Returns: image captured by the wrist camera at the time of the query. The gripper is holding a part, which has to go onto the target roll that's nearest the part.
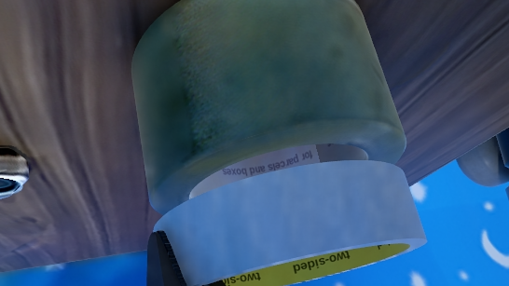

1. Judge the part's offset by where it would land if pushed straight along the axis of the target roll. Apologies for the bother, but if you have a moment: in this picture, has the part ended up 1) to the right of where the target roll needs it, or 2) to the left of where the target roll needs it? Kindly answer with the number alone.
2

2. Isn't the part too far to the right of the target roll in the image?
No

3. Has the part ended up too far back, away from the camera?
No

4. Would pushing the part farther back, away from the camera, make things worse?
No

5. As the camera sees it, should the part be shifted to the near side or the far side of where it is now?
the far side
